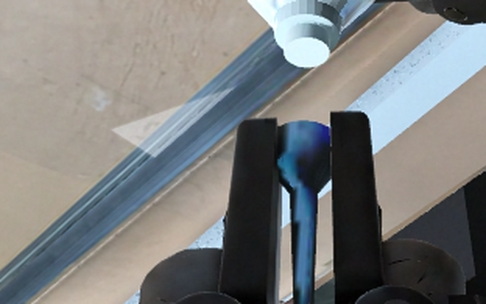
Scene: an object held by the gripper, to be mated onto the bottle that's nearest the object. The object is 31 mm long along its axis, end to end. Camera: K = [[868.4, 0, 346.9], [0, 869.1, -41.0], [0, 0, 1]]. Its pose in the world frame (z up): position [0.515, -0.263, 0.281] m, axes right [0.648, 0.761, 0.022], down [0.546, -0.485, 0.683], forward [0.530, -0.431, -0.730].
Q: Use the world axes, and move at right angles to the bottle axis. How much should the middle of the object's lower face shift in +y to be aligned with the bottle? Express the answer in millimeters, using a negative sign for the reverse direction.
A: -1
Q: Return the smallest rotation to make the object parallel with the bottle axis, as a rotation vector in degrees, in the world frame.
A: [-1, -1, 0]
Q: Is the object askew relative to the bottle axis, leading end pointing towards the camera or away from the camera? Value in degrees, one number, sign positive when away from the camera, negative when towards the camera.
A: -1.0
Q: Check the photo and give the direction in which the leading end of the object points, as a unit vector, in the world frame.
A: [-0.01, 0.01, -1.00]
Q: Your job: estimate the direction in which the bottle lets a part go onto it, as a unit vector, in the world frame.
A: [0.00, 0.00, -1.00]
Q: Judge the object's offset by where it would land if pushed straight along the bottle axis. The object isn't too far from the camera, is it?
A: No, it isn't.
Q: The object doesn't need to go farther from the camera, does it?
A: Yes, it does.
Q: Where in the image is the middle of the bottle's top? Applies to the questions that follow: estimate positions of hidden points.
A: (306,52)
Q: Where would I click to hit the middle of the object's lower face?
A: (303,142)
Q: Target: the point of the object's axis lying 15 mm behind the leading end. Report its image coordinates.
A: (302,220)
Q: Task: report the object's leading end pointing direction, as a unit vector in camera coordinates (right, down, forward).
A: [-0.02, -0.70, 0.72]
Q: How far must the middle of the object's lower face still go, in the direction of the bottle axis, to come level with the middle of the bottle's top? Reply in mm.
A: 22 mm
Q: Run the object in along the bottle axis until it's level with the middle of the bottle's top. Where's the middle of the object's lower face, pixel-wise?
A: (305,46)
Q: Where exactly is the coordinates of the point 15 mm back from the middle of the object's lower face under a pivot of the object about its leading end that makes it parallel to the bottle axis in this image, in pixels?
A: (302,219)
